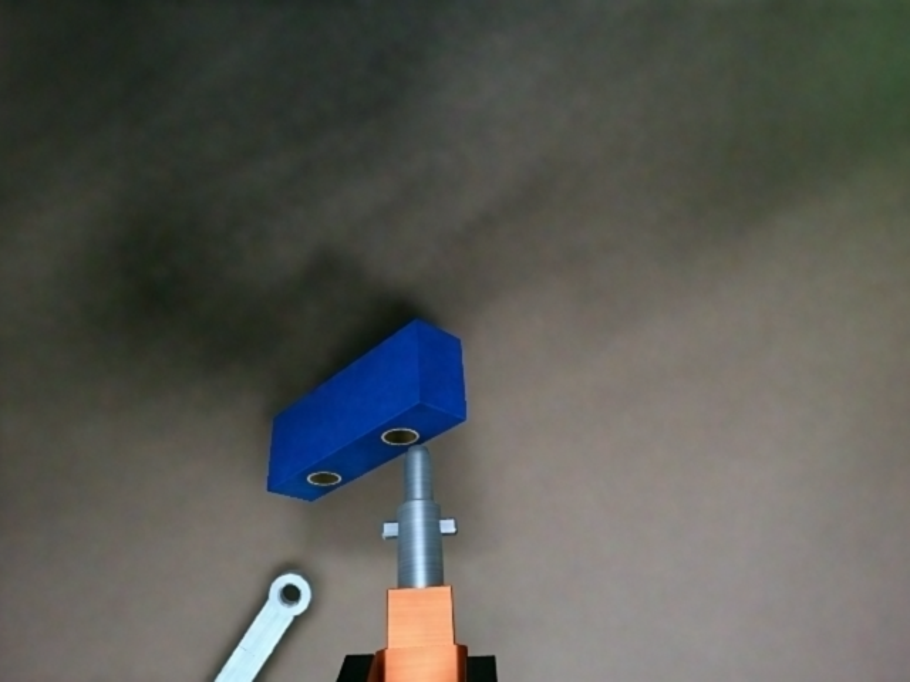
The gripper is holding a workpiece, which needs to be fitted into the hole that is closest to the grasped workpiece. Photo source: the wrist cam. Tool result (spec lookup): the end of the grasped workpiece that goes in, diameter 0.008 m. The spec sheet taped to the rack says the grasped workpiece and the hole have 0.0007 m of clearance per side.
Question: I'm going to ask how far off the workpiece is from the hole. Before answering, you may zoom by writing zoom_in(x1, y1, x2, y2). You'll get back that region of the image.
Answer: zoom_in(370, 400, 520, 550)
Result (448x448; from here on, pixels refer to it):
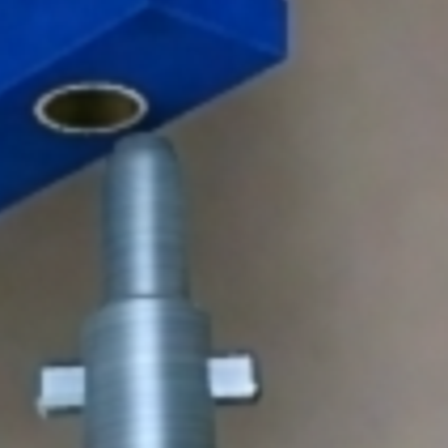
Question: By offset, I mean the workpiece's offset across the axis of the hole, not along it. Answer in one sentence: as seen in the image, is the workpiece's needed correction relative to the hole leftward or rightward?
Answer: Its needed correction is leftward.
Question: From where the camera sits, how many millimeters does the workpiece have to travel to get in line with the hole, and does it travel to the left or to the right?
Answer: 5.0 mm, to the left
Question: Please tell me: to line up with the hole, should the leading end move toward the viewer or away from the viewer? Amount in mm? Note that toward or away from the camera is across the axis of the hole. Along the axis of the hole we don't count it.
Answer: Toward, 1.8 mm
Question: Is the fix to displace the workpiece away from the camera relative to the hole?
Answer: No
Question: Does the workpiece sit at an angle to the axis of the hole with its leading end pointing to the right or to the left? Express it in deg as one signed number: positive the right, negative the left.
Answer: 1
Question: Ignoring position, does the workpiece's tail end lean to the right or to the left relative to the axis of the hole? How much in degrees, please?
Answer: Left, 1°
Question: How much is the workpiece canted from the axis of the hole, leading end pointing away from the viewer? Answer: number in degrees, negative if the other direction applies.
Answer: 2
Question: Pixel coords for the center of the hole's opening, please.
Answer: (91, 109)
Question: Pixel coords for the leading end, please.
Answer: (143, 143)
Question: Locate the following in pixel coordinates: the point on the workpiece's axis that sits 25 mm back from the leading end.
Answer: (148, 395)
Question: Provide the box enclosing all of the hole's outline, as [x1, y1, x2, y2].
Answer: [42, 87, 139, 129]
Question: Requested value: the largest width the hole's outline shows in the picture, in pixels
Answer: 97 px
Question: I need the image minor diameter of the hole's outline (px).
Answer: 42 px
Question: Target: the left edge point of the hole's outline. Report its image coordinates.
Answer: (42, 110)
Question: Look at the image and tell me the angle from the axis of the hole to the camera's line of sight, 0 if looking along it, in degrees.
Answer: 65°
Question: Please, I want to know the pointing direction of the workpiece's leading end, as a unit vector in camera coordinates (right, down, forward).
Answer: [-0.05, -0.81, 0.59]
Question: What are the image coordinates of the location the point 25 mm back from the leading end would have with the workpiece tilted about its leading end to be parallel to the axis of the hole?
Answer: (151, 399)
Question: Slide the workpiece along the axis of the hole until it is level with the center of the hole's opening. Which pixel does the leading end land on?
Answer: (141, 115)
